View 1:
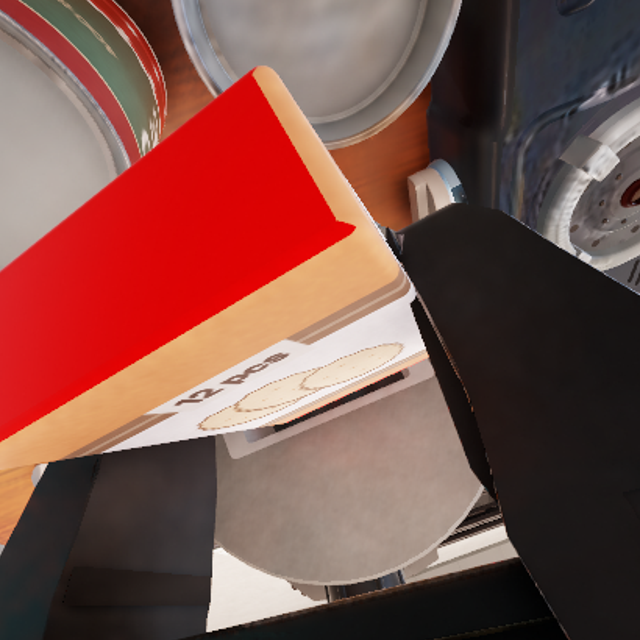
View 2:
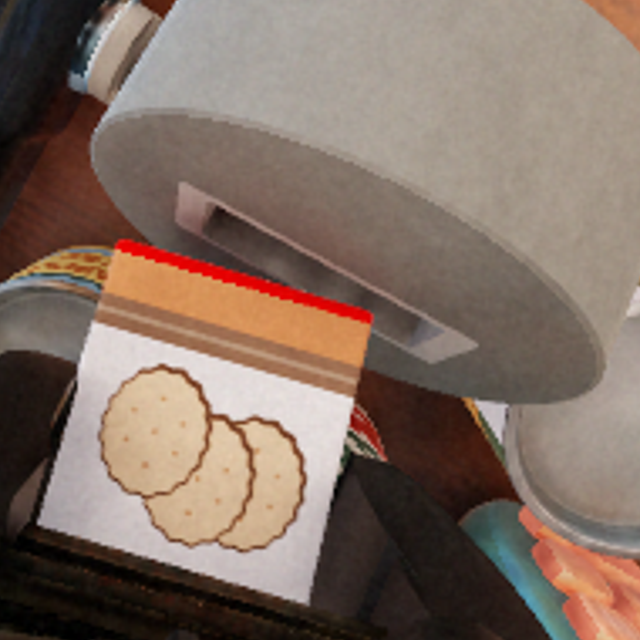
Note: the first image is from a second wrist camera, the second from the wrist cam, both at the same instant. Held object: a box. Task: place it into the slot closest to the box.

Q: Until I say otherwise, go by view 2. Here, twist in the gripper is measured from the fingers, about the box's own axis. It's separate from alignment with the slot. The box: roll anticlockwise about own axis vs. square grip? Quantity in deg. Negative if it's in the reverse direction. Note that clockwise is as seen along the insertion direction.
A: +1.8

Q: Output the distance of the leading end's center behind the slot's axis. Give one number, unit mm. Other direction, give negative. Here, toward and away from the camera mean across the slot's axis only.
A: -0.4

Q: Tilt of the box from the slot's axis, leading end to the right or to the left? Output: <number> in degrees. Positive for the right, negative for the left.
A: -12.6

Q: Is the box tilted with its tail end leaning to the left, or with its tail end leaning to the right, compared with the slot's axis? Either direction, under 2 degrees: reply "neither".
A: right

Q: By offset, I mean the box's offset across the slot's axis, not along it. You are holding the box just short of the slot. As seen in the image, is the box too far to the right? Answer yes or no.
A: No

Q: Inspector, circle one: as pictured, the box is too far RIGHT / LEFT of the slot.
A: Left

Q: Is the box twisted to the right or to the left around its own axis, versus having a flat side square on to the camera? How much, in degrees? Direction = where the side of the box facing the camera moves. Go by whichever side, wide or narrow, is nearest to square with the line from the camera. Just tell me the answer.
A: 6.2 degrees right

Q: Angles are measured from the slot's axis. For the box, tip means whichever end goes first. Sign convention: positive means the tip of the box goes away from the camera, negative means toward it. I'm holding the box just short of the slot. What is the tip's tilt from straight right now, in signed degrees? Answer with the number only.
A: -3.3

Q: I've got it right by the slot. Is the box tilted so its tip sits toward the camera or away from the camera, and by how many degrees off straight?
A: Tip toward the camera, 3.3°
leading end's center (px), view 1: (347, 354)
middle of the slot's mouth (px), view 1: (313, 377)
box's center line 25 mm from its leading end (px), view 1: (306, 343)
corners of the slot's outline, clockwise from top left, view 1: (224, 379), (380, 311), (411, 375), (244, 446)
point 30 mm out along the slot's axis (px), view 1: (283, 364)
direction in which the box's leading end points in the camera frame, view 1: [0.40, 0.20, 0.89]
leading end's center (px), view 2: (242, 283)
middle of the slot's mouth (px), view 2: (314, 278)
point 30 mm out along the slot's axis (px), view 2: (243, 418)
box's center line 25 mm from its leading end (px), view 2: (207, 411)
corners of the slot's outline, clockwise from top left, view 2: (208, 200), (452, 334), (408, 348), (195, 230)
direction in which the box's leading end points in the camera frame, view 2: [0.28, -0.94, 0.21]
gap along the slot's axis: 7.6 mm
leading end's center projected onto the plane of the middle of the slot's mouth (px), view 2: (260, 250)
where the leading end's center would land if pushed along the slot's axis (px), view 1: (350, 358)

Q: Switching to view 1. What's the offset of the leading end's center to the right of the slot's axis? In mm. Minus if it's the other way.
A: +10.6

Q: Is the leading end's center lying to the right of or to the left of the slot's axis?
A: right
